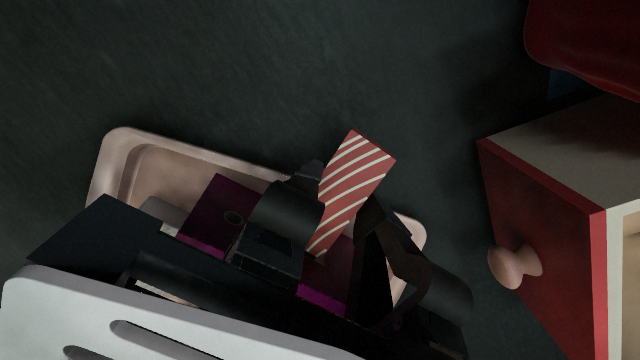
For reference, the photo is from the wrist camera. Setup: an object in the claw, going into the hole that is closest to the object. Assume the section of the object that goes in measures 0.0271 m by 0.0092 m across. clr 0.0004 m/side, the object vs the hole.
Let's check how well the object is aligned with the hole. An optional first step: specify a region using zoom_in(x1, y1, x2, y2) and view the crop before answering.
zoom_in(200, 90, 400, 290)
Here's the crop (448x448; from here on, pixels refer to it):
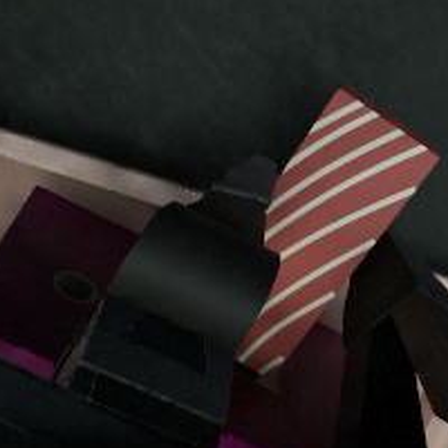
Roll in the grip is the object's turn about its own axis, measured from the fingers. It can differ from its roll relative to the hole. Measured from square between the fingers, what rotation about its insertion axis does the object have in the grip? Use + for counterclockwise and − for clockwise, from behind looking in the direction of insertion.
-10°
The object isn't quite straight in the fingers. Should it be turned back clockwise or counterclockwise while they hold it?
It should be turned back counterclockwise, 10 degrees.
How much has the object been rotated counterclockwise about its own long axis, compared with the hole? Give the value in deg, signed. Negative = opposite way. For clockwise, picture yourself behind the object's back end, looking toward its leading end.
-12
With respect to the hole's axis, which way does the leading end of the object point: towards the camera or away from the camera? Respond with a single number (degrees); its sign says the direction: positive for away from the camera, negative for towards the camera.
0
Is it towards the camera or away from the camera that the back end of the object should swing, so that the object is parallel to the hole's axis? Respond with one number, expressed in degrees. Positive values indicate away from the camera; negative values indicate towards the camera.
0
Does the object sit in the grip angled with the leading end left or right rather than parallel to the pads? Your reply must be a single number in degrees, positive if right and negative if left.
0
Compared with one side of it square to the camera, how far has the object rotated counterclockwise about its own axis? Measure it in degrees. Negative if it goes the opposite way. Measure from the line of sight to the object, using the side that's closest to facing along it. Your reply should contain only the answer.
8
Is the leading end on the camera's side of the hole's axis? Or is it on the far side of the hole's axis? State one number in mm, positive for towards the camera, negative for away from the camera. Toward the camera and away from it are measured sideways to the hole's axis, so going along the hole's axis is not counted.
-0.8
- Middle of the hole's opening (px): (223, 354)
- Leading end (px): (228, 344)
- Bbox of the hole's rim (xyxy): [174, 321, 269, 388]
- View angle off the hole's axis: 58 degrees
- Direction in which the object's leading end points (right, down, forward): [-0.52, 0.77, 0.36]
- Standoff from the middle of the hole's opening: 3.0 mm
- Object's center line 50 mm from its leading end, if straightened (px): (331, 192)
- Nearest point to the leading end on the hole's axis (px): (228, 346)
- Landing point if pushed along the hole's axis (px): (223, 352)
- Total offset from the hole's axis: 0.9 mm
